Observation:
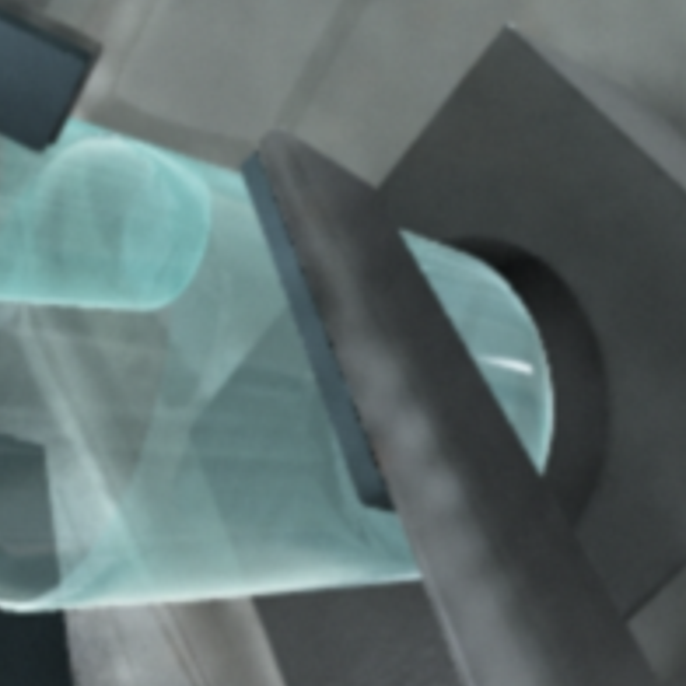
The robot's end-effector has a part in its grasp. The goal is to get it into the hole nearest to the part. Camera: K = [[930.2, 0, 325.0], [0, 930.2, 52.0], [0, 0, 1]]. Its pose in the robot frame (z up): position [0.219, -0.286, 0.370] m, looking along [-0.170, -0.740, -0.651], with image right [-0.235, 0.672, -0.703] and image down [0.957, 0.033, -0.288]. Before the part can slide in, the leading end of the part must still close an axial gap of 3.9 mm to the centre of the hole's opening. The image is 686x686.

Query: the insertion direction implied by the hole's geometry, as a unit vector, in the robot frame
[0.00, 0.00, -1.00]

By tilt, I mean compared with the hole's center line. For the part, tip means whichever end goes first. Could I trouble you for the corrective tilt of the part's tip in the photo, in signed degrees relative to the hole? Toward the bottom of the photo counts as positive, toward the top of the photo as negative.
-2.6°

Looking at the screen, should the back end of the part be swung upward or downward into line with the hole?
downward

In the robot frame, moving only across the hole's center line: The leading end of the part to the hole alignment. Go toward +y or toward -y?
+y

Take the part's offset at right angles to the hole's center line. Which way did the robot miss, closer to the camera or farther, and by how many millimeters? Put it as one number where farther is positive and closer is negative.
+4.1 mm

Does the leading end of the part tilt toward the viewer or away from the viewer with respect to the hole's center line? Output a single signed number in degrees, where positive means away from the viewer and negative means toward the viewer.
-2.4

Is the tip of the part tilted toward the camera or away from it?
toward

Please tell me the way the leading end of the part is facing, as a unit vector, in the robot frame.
[0.03, 0.05, -1.00]

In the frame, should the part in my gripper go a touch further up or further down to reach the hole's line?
up

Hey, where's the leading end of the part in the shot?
[430, 403]

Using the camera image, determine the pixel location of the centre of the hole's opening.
[464, 395]

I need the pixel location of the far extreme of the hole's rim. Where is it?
[349, 387]

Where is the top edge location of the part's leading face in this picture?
[439, 254]

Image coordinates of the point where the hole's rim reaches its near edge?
[609, 405]

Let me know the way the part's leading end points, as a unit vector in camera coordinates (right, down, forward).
[0.73, 0.32, 0.61]

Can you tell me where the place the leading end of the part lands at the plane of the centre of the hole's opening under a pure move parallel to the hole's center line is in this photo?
[445, 404]
